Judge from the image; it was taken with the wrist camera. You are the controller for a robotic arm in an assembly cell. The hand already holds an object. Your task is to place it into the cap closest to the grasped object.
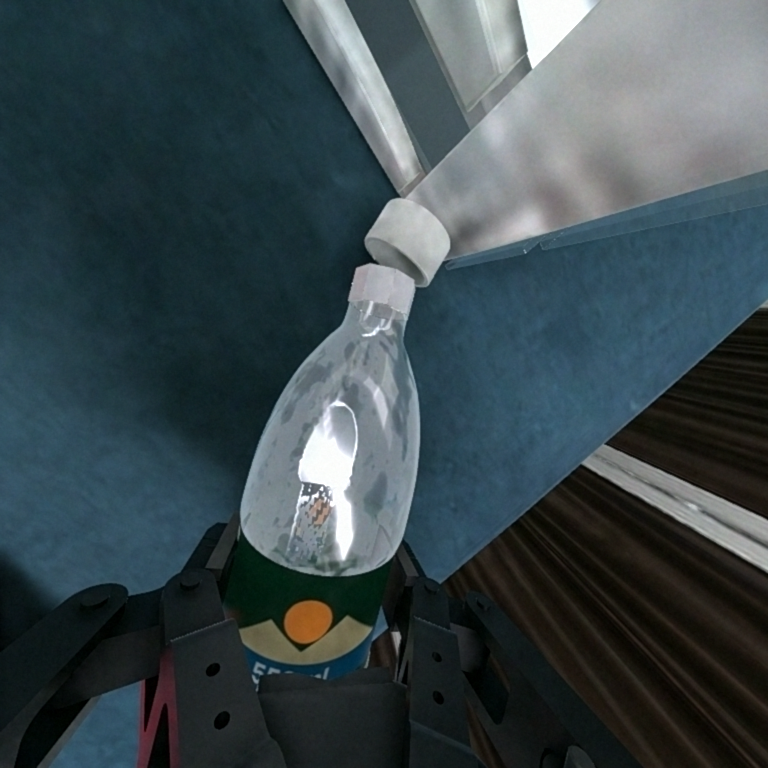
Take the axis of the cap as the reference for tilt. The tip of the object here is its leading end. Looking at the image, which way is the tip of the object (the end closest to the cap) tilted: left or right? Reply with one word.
left
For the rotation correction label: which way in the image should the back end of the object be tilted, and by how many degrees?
Left, 17°
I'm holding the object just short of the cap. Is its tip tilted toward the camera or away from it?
Away from the camera.
